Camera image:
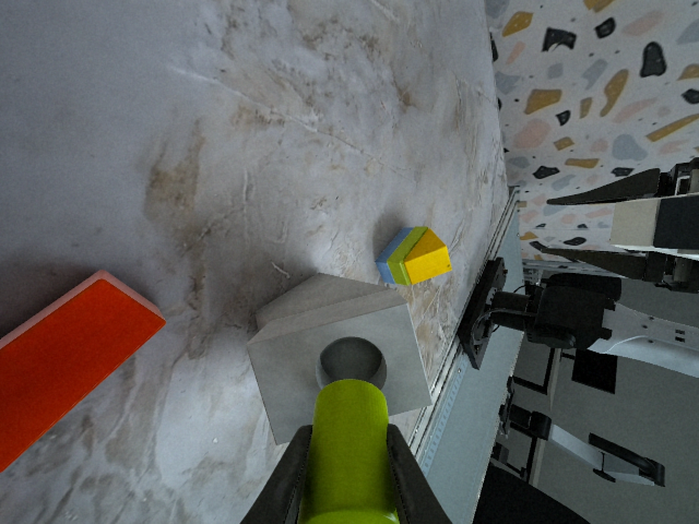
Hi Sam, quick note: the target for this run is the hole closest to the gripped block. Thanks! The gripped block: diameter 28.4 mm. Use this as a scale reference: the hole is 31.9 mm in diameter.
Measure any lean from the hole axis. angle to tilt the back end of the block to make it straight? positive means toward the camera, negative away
+20°
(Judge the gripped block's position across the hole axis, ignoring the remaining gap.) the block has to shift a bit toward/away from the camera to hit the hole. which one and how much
toward, 7.1 mm
